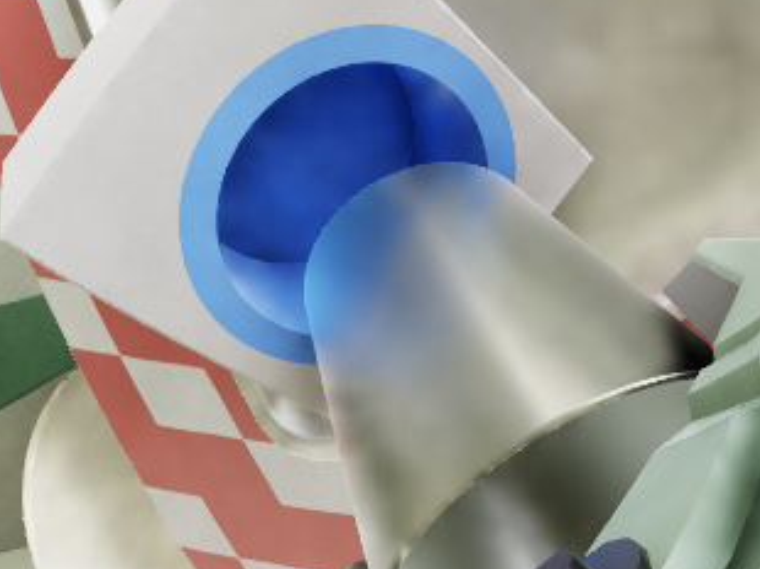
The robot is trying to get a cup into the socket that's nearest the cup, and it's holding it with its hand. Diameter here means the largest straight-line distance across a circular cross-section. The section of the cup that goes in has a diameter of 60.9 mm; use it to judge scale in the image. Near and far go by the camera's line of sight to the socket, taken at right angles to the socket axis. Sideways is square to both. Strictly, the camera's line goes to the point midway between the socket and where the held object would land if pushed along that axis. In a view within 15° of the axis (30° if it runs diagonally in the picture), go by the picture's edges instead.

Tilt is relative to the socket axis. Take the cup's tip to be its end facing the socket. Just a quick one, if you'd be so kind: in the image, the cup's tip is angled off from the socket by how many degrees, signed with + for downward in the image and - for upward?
-10°

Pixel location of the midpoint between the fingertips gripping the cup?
(562, 450)

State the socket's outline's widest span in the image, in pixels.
295

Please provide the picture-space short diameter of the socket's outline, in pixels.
248

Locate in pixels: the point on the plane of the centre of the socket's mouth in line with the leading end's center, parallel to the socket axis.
(411, 258)

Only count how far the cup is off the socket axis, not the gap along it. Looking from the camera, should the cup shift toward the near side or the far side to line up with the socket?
Near side

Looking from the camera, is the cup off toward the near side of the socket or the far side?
Far side

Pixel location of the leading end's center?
(424, 271)

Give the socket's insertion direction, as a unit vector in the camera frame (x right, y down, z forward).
[-0.49, -0.29, 0.82]

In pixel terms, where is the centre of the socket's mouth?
(361, 207)

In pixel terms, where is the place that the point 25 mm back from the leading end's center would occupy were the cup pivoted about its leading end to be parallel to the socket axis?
(485, 327)

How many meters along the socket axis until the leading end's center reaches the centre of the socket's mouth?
0.0064 m

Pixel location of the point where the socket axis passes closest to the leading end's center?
(373, 219)

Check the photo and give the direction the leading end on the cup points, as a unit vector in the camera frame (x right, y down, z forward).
[-0.37, -0.41, 0.83]

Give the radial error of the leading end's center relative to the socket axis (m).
0.0192
